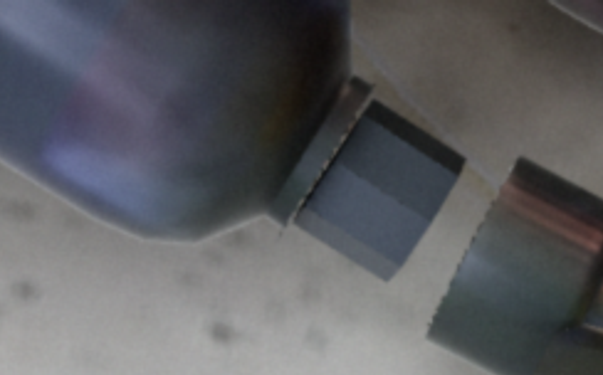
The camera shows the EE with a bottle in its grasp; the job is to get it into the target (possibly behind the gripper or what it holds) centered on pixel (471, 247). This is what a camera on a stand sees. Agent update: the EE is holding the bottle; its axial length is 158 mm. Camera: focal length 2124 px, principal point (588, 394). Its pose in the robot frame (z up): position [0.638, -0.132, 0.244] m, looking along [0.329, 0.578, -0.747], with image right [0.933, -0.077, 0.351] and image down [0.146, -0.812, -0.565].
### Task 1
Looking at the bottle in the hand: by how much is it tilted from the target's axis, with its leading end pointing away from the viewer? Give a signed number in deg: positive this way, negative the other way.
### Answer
6
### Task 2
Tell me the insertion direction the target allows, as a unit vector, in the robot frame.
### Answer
[0.91, -0.41, 0.00]
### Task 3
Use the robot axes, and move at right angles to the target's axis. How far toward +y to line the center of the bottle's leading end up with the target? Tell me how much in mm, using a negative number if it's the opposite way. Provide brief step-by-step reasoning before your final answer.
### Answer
Move toward the bottom of the picture ≈ 0.4 mm, along [-0.29, -0.66, -0.69]
Move away from the viewer ≈ -0.5 mm, along [0.28, 0.63, -0.72]
y: 0.4 × -0.66 + -0.5 × 0.63 = -0.6 mm
So: -0.6
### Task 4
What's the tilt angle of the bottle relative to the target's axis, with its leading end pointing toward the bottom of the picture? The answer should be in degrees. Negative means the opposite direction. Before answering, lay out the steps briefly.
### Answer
Leading end at (427, 220)
50 mm back along its center line: (119, 24)
If it were straight, that would be at (109, 54)
The difference has a component of 30.1 px toward the top of the picture
At about 7.2 px/mm, that's 30.1 / 7.2 = 4.2 mm
Its rear end leans asin(4.2 / 50) = 5° that way, so its leading end points toward the bottom of the picture
So: 5
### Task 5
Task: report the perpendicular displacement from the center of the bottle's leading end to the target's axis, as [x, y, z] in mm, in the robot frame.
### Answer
[-0.3, -0.6, 0.1]
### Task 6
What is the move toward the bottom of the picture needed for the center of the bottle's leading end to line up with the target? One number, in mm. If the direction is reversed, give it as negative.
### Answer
0.4
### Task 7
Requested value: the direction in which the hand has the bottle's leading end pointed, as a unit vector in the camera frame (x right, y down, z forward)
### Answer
[0.83, 0.53, 0.17]
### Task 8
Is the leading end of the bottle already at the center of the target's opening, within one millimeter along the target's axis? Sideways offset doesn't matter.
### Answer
No
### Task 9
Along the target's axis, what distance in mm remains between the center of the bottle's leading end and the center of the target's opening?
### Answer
7.3 mm
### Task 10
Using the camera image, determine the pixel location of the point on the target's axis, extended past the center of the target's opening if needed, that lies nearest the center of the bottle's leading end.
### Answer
(425, 223)
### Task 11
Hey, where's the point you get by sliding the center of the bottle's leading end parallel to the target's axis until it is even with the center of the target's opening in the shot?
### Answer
(472, 244)
